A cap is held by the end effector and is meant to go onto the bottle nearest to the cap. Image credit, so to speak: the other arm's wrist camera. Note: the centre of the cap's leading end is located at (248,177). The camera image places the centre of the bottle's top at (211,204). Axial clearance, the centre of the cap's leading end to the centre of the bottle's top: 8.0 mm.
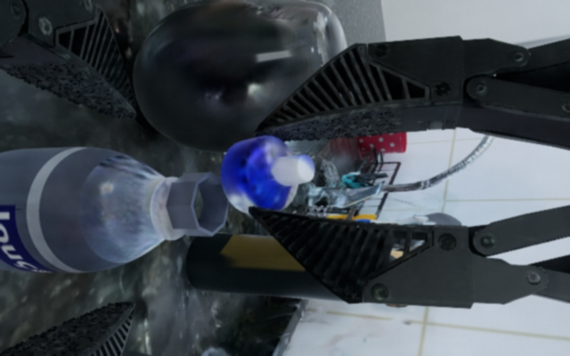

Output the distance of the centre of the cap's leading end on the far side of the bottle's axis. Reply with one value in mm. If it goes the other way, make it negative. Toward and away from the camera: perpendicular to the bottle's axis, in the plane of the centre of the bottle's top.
14.8

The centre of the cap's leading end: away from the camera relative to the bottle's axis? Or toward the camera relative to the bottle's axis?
Away

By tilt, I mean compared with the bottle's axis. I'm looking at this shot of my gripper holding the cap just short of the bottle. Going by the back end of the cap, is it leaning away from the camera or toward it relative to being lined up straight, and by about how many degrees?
Toward the camera, 15.4°

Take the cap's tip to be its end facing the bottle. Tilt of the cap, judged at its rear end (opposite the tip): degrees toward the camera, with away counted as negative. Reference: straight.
15.4°

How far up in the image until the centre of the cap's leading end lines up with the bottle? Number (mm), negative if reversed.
-10.3

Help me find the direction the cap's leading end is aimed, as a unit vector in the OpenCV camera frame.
[-0.74, 0.10, 0.66]

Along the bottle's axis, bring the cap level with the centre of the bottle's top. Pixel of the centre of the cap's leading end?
(232,177)

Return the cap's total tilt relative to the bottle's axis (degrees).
15.7°
